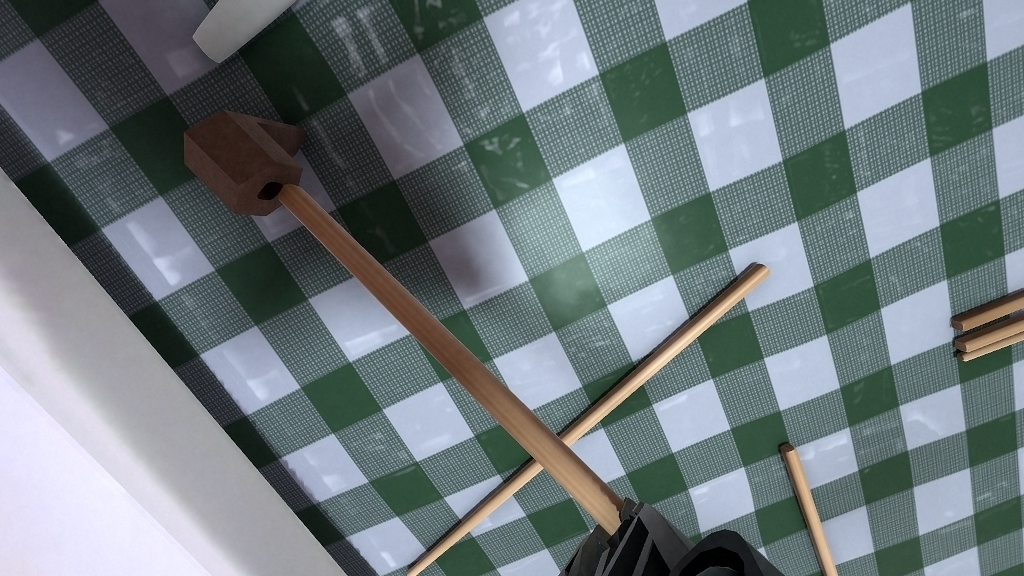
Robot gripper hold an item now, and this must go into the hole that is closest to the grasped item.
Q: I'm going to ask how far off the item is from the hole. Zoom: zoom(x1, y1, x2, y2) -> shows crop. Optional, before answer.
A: zoom(240, 120, 390, 270)
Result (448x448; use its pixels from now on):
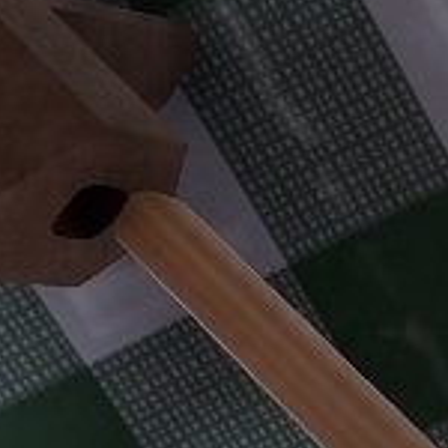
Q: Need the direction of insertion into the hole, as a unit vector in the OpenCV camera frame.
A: [-0.71, -0.71, 0.00]
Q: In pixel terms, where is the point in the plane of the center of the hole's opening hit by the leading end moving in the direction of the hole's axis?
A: (118, 188)
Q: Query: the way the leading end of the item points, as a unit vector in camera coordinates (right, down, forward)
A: [-0.73, -0.63, 0.28]
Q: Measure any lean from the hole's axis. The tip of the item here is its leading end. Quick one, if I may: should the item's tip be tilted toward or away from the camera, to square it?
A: Toward
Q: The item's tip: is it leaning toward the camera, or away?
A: away
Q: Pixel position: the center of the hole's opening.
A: (90, 212)
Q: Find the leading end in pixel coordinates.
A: (144, 215)
